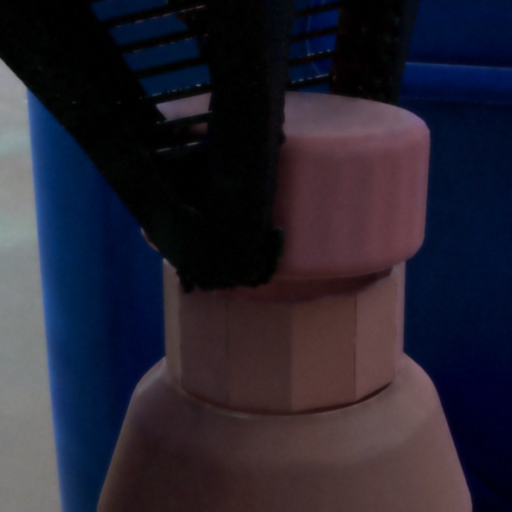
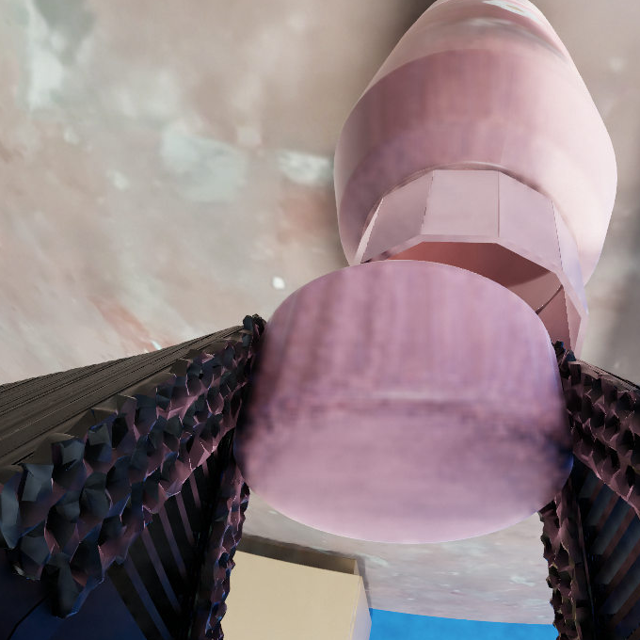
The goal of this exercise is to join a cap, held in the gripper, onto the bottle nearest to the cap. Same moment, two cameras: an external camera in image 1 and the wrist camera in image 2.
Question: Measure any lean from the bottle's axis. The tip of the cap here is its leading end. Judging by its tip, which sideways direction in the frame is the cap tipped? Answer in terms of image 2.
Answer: Left

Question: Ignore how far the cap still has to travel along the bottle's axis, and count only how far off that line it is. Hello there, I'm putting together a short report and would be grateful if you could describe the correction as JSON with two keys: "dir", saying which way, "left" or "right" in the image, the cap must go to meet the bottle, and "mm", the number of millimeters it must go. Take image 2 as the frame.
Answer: {"dir": "right", "mm": 9.5}

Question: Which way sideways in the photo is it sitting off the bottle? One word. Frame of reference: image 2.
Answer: left

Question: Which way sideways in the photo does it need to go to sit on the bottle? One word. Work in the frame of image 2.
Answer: right

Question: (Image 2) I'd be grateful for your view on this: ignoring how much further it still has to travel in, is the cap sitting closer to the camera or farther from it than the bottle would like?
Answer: farther
